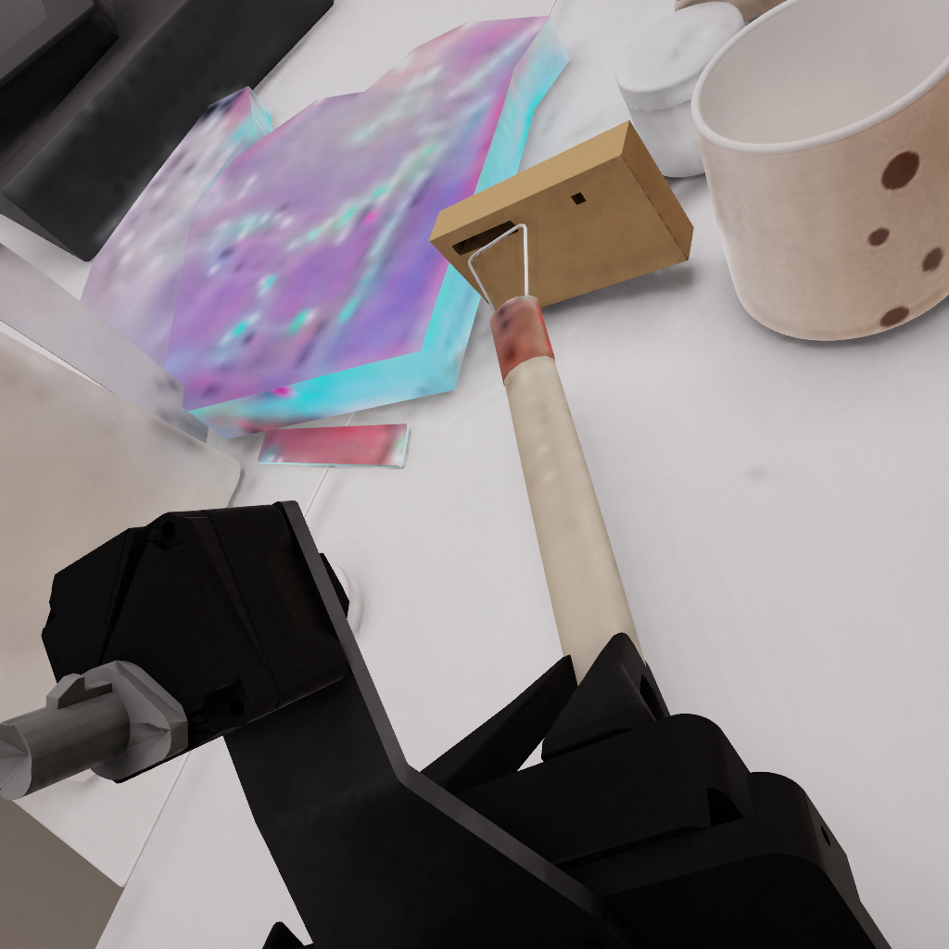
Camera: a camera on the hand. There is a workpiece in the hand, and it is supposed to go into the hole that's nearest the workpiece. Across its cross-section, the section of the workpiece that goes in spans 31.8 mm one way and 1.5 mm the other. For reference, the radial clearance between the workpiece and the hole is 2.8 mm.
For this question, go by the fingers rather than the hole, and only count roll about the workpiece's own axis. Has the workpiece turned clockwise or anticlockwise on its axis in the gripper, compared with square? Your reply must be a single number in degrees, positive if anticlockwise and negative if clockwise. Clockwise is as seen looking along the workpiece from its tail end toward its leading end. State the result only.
-2
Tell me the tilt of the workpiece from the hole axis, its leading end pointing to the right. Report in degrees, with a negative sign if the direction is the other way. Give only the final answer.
-18
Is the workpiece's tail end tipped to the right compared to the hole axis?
Yes
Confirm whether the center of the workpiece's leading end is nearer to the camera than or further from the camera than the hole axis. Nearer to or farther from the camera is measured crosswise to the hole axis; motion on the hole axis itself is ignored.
Nearer
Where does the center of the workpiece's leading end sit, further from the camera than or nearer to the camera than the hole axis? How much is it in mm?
8 mm nearer
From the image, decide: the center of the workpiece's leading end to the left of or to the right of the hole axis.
Right
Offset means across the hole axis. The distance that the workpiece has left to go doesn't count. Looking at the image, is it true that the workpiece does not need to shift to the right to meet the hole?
Yes
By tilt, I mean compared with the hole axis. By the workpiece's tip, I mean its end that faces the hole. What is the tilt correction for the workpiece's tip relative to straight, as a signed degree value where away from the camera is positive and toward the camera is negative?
-17°
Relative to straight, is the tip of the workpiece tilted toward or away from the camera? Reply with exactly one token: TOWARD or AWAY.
AWAY
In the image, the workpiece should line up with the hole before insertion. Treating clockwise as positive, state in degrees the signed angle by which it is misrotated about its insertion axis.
+4°
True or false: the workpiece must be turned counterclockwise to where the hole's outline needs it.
True
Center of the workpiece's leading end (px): (495, 239)
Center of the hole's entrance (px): (484, 238)
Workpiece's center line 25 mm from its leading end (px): (503, 272)
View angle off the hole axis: 47°
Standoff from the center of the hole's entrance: 6 mm
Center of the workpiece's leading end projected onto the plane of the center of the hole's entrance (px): (498, 230)
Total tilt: 25°
